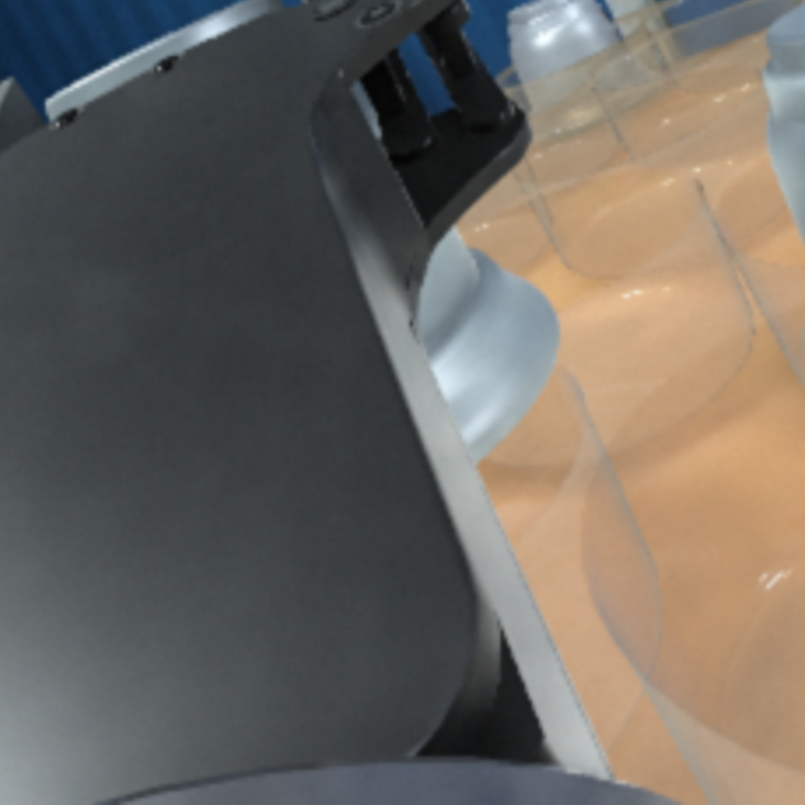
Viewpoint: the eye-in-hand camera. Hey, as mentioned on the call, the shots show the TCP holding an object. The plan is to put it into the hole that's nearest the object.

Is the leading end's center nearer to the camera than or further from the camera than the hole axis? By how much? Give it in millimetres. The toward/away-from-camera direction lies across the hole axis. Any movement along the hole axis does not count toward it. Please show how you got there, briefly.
Leading end at (348, 410), hole at (357, 477)
Gap along the axis ≈ 16.7 mm
Pushed straight in, it lands at (384, 481)
Its miss has a component of 17.2 px nearer to the camera
Scale that way ≈ 2.29 px/mm
Offset = 17.2 / 2.29 = 7.5 mm
=> 7.5 mm nearer
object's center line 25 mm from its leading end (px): (292, 302)
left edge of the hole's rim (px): (138, 607)
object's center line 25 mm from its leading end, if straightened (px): (292, 302)
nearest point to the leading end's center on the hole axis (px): (321, 409)
